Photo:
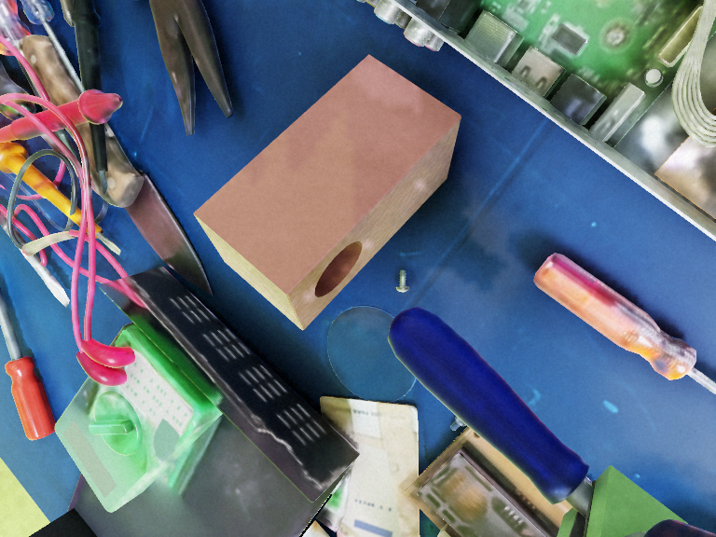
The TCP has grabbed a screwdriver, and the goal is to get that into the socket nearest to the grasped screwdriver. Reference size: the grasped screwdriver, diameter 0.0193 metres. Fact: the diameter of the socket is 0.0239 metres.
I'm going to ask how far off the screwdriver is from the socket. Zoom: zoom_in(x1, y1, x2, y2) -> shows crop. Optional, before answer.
zoom_in(260, 157, 640, 537)
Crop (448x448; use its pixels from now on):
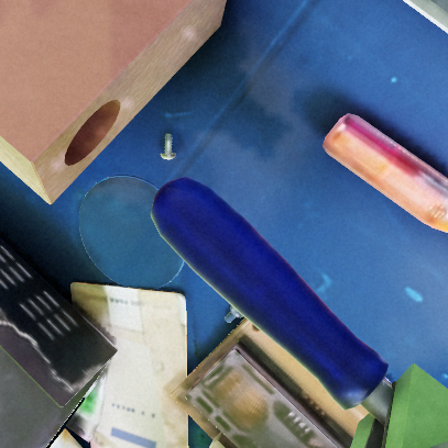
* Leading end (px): (163, 190)
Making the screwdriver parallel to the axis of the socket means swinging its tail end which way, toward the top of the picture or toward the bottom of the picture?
Up
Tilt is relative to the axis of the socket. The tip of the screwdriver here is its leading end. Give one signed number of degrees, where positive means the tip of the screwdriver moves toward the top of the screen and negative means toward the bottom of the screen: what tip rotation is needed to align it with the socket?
-5
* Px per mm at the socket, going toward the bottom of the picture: 3.5
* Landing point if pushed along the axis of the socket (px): (93, 132)
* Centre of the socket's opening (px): (93, 133)
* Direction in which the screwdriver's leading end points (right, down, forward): [-0.66, -0.64, 0.39]
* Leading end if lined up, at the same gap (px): (163, 190)
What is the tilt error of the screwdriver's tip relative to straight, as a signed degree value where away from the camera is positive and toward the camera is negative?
+7°
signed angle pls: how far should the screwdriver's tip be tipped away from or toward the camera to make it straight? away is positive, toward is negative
-7°
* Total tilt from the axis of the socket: 9°
